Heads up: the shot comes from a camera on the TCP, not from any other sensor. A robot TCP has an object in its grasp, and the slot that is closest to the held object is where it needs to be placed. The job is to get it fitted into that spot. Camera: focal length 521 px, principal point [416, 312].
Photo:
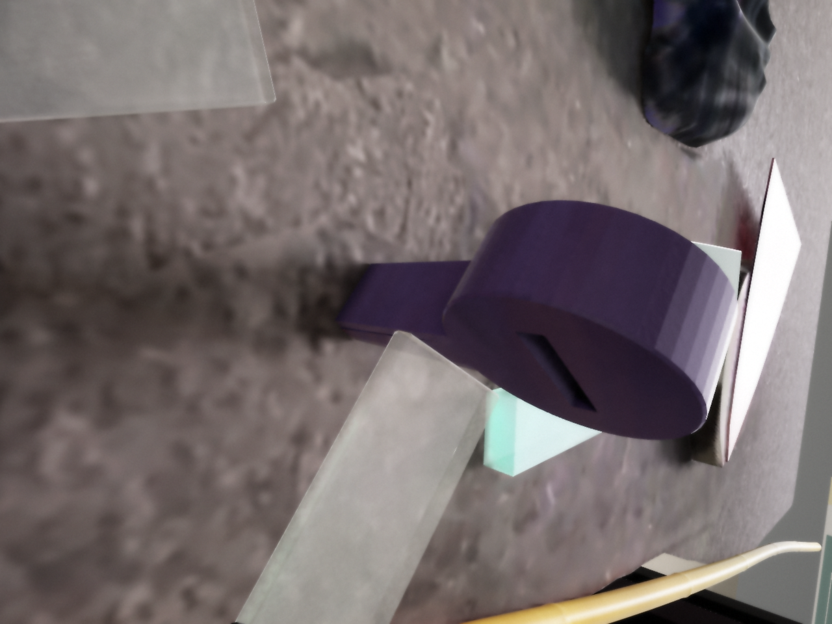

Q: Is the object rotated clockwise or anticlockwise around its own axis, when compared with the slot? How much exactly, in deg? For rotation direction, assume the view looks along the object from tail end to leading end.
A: Anticlockwise, 9°
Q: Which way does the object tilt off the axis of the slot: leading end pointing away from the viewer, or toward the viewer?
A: Toward
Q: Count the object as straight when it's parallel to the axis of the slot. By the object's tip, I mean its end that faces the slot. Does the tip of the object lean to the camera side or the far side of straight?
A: It leans to the camera side, by 9°.
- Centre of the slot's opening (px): [559, 374]
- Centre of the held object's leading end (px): [451, 364]
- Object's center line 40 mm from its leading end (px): [352, 555]
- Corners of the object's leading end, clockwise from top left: [395, 328], [409, 331], [501, 396], [485, 391]
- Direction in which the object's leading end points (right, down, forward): [0.47, -0.86, 0.21]
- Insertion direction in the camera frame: [0.47, -0.81, 0.36]
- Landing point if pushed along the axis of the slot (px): [467, 332]
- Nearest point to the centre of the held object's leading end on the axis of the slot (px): [544, 409]
